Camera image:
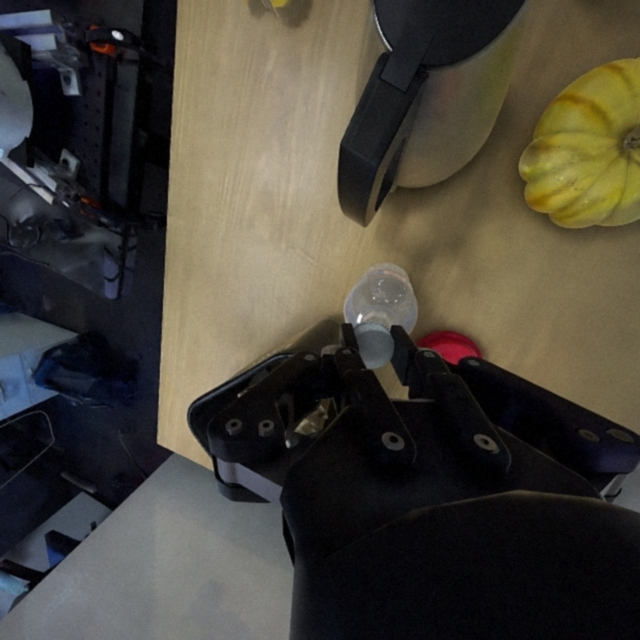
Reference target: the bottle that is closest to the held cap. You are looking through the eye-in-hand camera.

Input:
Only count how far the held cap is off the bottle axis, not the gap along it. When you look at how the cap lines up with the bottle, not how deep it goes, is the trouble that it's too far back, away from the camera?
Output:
Yes
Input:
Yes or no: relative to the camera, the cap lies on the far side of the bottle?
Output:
Yes
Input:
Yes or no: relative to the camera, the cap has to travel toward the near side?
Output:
Yes
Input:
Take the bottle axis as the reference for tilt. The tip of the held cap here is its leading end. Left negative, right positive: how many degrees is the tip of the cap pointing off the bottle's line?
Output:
-15°
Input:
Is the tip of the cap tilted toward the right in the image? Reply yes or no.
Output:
no
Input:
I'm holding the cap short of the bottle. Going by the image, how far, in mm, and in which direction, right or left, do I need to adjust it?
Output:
2.6 mm, right
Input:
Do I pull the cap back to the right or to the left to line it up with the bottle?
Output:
right
